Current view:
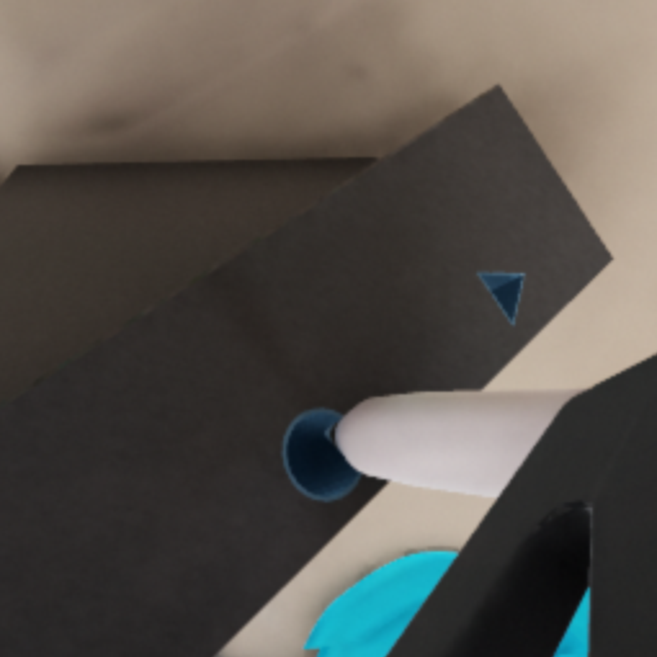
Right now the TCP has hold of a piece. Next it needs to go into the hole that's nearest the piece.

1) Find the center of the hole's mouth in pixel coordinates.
(324, 454)

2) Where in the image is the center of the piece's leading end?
(328, 433)

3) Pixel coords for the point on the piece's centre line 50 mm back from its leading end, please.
(514, 443)

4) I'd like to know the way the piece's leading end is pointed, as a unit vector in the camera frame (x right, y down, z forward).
[-0.52, 0.10, 0.85]

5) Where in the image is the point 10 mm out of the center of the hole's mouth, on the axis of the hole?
(365, 437)

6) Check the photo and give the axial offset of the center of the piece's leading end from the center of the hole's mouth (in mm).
1.8 mm

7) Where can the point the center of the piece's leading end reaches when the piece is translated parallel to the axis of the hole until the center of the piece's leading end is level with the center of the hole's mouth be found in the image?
(322, 435)

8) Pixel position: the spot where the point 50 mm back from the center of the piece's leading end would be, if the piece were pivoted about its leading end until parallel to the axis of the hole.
(581, 326)

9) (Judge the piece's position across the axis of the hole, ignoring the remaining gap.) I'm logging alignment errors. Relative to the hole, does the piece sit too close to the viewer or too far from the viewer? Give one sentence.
It sits too far from the viewer.

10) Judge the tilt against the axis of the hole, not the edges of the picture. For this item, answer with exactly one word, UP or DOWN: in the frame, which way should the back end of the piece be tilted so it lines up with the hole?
UP

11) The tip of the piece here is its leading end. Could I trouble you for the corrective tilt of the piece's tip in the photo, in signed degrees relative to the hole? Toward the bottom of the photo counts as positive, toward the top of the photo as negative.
+9°

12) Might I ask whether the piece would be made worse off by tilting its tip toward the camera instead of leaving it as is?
No
